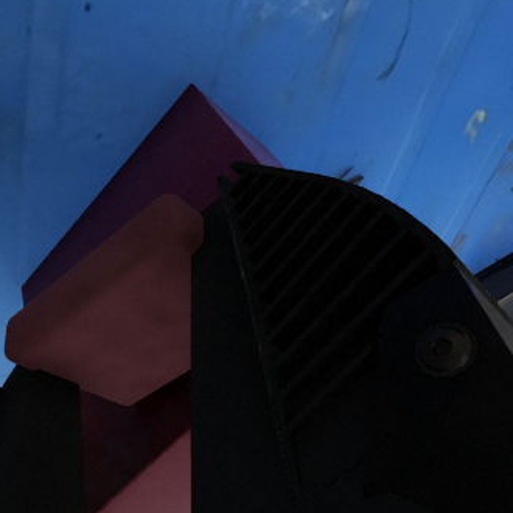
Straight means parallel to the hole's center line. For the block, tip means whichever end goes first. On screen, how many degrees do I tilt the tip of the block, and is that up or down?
3.7°, up
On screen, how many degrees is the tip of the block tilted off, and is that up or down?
3.7°, down
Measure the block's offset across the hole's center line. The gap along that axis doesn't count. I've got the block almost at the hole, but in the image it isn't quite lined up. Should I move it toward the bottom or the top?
top
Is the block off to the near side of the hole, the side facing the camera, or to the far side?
near
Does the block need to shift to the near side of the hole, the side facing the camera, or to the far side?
far
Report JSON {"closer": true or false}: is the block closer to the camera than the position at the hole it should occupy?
{"closer": true}
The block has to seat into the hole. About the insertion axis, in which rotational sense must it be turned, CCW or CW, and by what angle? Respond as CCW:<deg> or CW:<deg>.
CCW:12.2
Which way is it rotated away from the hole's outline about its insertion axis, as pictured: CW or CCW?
CW
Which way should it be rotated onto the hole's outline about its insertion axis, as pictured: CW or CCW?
CCW
